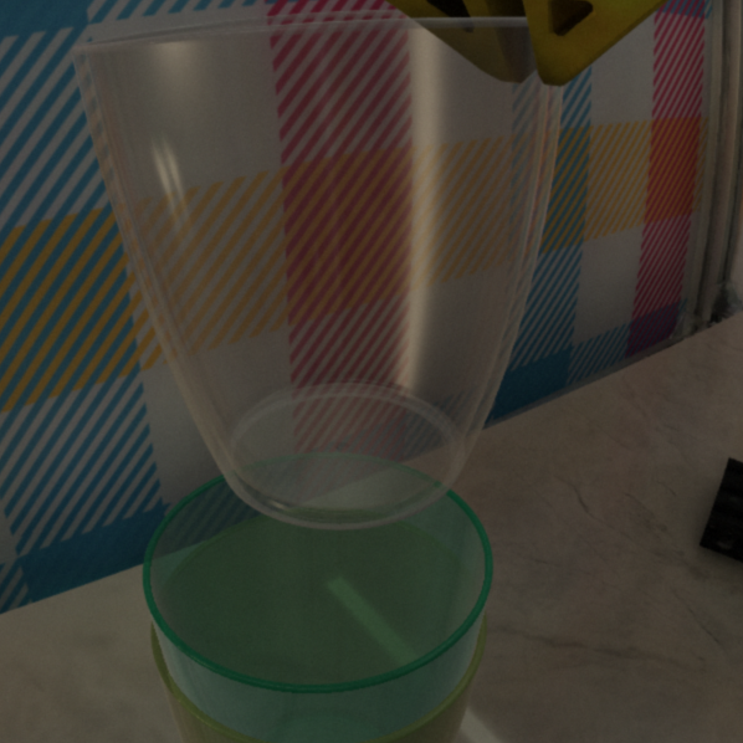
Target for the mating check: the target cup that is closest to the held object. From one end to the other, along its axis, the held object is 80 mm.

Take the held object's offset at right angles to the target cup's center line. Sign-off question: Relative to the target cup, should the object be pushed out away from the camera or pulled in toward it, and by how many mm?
Out away from the camera, 1.1 mm
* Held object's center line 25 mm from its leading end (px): (338, 336)
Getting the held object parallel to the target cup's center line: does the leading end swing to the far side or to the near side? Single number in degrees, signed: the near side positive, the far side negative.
+0.4
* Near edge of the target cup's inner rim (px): (313, 686)
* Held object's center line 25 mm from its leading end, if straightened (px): (339, 336)
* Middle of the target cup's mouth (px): (317, 551)
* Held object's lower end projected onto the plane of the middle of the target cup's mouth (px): (342, 554)
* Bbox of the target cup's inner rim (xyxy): [150, 455, 483, 685]
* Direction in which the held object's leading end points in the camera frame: [0.13, 0.85, 0.51]
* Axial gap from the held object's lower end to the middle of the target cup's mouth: 27.0 mm
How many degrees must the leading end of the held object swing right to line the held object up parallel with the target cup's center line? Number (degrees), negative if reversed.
-0.3
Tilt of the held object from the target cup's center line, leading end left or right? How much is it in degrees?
0.3° right
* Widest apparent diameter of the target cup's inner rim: 335 px
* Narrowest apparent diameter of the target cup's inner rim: 229 px
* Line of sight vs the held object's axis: 55.0°
